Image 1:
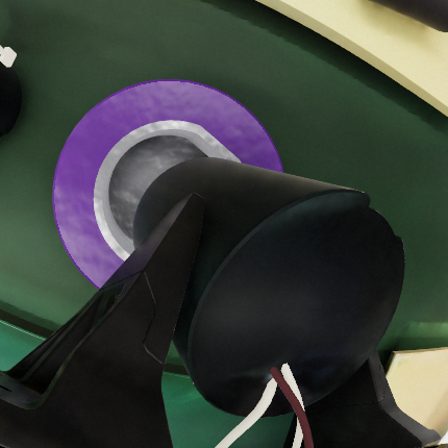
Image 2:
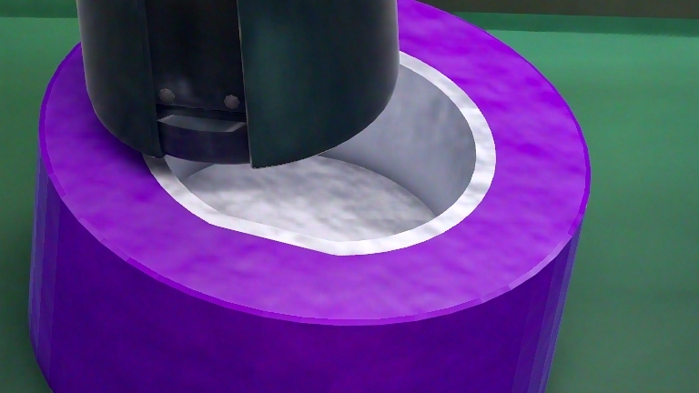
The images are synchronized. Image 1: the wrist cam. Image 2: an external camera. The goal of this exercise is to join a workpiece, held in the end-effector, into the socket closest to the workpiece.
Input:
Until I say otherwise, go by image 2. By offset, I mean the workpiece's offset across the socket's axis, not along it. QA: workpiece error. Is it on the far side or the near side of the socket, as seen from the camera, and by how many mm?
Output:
Far side, 5 mm
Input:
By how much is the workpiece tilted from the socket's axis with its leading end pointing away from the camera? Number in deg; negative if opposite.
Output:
-1
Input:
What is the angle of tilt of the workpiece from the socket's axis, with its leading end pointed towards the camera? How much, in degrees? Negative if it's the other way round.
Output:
1
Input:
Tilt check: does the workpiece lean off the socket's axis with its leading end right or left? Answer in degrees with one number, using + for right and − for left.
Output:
9
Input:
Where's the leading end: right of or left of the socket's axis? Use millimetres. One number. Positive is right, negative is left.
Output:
-20
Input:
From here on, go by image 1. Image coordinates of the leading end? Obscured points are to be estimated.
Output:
(203, 227)
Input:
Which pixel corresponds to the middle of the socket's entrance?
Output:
(173, 200)
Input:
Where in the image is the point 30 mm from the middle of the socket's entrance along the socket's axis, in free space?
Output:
(180, 207)
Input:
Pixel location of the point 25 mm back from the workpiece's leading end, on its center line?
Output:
(220, 242)
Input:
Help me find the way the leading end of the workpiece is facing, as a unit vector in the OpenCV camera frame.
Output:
[-0.38, -0.05, 0.92]
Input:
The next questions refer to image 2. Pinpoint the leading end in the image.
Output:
(243, 82)
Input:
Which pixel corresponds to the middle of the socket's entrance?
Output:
(317, 137)
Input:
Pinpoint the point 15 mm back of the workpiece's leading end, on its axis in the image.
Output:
(239, 31)
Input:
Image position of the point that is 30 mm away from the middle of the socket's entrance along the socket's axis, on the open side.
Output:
(330, 39)
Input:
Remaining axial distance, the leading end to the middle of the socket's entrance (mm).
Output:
10 mm
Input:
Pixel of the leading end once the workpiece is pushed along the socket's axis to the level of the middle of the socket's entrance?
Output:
(240, 114)
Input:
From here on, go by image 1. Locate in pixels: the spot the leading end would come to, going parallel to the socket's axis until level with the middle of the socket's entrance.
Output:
(199, 224)
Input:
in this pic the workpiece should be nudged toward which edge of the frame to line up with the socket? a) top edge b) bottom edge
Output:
a
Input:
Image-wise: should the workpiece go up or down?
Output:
Up
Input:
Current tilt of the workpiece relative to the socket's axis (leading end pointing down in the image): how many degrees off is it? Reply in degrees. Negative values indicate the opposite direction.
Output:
-6
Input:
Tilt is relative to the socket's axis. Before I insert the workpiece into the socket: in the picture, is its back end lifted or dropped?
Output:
Dropped
